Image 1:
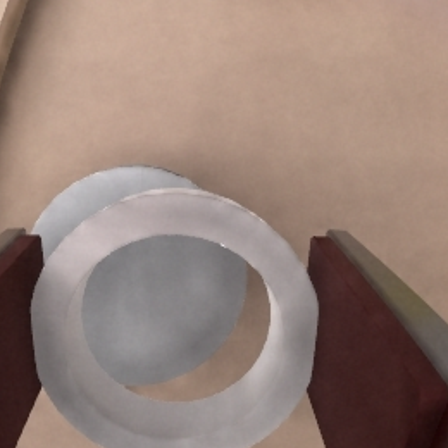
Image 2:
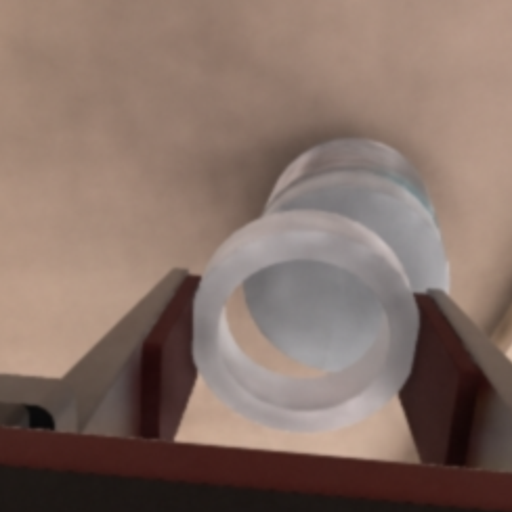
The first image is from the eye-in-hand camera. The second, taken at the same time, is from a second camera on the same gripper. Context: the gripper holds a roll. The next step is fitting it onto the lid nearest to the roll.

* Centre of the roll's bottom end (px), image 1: [175, 317]
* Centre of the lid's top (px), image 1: [133, 284]
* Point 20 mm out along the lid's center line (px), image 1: [129, 315]
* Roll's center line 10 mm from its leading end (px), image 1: [174, 339]
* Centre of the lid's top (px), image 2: [343, 286]
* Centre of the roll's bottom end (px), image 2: [303, 310]
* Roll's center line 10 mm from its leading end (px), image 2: [302, 332]
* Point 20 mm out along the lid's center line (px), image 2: [339, 325]
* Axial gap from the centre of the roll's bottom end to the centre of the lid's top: 1.76 cm
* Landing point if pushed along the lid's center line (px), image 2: [310, 277]
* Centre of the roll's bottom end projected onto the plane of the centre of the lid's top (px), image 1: [171, 290]
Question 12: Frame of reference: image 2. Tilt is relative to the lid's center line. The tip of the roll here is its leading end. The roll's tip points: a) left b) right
a
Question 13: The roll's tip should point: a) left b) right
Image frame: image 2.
b
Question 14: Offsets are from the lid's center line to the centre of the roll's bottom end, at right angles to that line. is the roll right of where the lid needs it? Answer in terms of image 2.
no
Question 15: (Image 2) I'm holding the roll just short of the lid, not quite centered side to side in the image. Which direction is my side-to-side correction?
Rightward.
